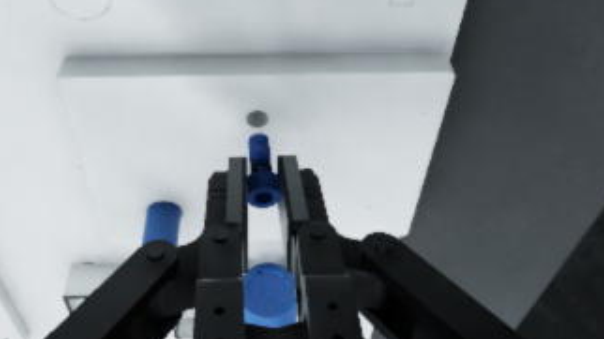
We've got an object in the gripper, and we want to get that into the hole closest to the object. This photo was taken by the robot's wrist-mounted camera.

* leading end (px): (258, 139)
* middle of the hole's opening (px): (257, 119)
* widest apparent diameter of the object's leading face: 21 px
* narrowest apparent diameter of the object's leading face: 14 px
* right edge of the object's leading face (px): (268, 138)
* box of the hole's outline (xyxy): [246, 110, 268, 127]
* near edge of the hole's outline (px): (257, 110)
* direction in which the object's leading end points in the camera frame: [-0.08, -0.69, 0.72]
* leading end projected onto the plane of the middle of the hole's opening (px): (257, 126)
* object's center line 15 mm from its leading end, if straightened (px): (259, 168)

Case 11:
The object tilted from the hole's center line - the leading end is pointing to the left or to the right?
left

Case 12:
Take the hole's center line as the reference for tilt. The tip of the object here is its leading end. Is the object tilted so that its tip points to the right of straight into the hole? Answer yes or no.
no

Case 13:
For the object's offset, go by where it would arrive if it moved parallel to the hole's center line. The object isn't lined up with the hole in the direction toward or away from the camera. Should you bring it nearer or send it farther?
Nearer

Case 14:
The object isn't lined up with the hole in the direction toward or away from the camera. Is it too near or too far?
Too far

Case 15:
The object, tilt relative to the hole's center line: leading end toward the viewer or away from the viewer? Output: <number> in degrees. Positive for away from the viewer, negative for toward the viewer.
-3
